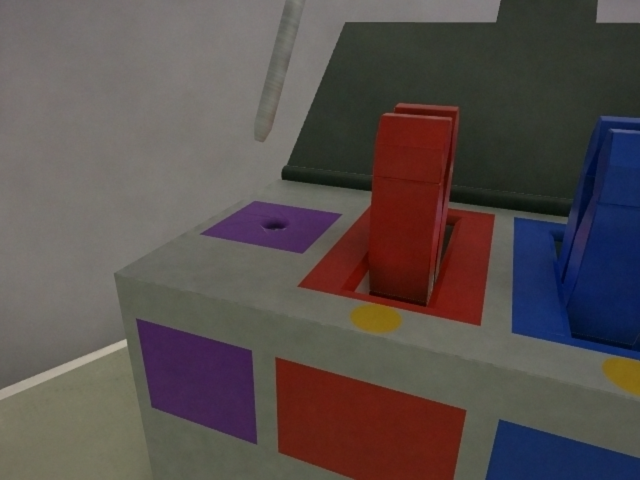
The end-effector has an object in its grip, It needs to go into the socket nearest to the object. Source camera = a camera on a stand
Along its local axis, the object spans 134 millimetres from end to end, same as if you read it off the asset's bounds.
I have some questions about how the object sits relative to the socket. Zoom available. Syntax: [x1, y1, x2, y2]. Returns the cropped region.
[170, 40, 450, 320]
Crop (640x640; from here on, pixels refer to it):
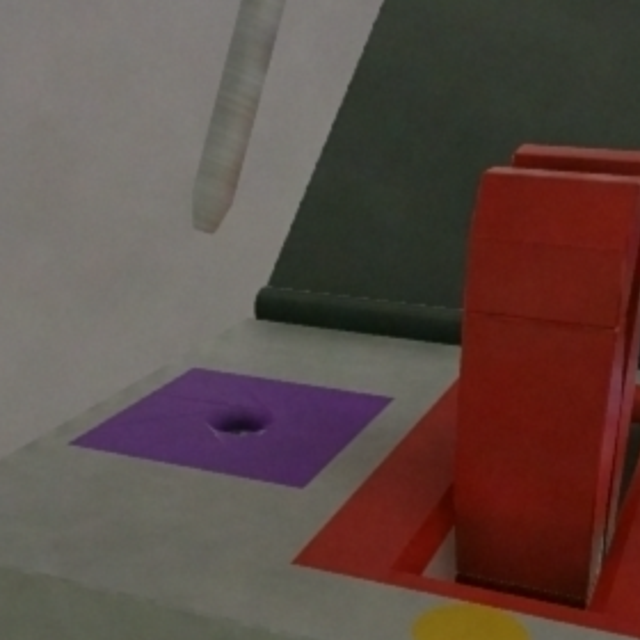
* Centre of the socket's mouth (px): (240, 419)
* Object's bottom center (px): (203, 232)
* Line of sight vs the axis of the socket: 68°
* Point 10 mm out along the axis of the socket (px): (238, 351)
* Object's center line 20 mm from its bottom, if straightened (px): (196, 54)
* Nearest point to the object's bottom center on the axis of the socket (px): (234, 217)
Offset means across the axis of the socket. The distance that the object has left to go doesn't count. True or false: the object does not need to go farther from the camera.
False
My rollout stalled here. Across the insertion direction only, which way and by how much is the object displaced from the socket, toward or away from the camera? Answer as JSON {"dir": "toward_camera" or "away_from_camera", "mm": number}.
{"dir": "toward_camera", "mm": 9.1}
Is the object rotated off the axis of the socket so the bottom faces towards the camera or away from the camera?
Towards
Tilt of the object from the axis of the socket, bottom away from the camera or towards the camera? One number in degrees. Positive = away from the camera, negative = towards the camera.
-11
